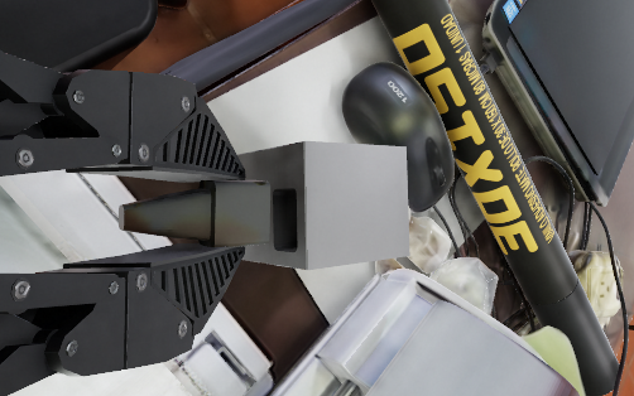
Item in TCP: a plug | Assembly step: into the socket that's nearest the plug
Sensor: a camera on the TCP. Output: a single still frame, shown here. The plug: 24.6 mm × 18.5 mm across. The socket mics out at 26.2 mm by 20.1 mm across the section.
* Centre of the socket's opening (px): [284, 219]
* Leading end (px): [260, 211]
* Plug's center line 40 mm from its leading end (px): [150, 216]
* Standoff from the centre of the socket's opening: 10.8 mm
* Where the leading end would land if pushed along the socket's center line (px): [284, 210]
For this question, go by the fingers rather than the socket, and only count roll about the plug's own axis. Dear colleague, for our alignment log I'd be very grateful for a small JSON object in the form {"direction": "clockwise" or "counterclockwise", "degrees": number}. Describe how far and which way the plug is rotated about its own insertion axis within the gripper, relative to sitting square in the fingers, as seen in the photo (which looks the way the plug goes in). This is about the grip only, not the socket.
{"direction": "clockwise", "degrees": 5.2}
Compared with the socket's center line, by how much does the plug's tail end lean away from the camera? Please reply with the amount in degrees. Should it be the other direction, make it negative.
2.0
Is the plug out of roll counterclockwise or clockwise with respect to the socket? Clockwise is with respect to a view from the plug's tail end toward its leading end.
Clockwise
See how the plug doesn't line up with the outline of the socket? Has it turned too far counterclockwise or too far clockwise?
clockwise
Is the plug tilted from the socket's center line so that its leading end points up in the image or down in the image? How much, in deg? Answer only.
0.0°
